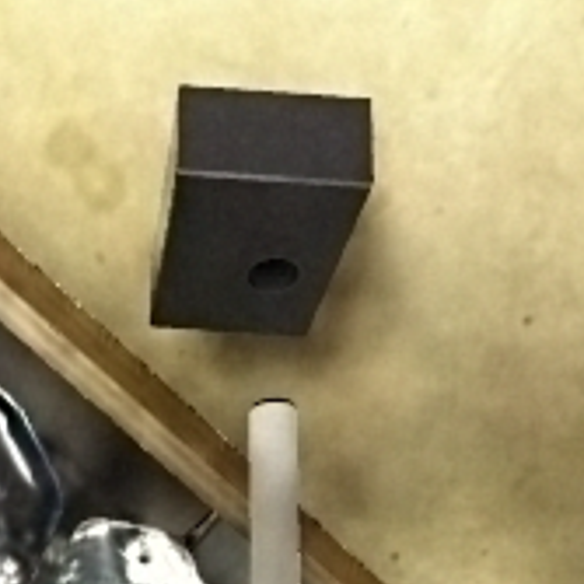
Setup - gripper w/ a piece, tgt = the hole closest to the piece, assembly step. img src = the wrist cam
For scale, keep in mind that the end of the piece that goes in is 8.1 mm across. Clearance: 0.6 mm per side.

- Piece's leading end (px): [272, 405]
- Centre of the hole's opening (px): [273, 275]
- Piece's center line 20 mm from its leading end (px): [274, 515]
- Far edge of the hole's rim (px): [273, 291]
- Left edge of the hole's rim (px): [247, 277]
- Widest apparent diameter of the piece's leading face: 47 px
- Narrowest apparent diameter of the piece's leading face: 18 px
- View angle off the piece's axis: 67°
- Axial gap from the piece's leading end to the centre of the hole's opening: 28.0 mm
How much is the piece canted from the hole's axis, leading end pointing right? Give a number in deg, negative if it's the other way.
-1
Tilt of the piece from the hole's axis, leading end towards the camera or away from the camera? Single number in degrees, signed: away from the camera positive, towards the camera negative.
-7
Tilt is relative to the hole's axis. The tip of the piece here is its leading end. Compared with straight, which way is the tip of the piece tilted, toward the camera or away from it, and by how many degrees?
Toward the camera, 7°
